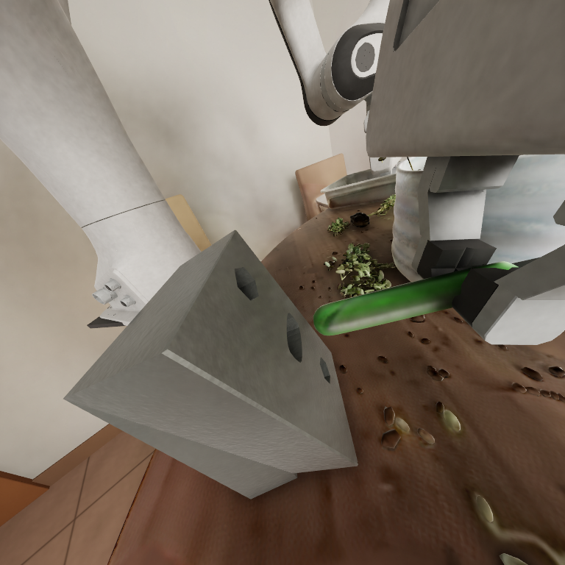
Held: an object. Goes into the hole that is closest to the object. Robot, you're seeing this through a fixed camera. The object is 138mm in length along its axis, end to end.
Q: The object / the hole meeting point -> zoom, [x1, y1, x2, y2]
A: [220, 200, 470, 450]
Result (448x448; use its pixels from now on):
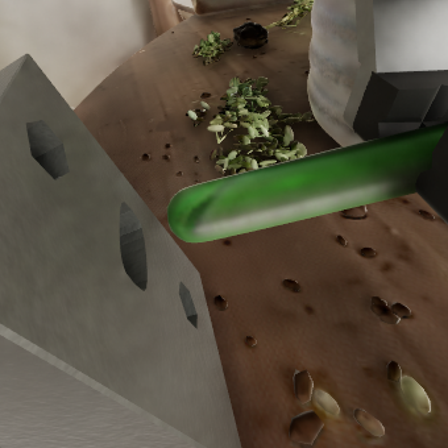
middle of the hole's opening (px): (133, 242)
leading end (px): (169, 219)
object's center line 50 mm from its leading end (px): (398, 166)
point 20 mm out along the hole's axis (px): (214, 212)
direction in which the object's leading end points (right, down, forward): [-0.91, 0.29, 0.29]
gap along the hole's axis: 0.78 cm
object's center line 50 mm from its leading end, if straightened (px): (387, 134)
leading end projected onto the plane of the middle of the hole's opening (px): (142, 229)
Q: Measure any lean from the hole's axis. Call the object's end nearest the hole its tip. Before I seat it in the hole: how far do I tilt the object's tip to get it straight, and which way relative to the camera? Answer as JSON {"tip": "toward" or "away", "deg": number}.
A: {"tip": "away", "deg": 3}
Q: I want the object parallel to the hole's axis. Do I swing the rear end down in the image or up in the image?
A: up
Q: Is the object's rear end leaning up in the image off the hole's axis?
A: no
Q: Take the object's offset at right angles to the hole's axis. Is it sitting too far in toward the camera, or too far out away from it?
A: Too far out away from it
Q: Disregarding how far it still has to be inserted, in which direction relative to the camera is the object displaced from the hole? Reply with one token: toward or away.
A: away
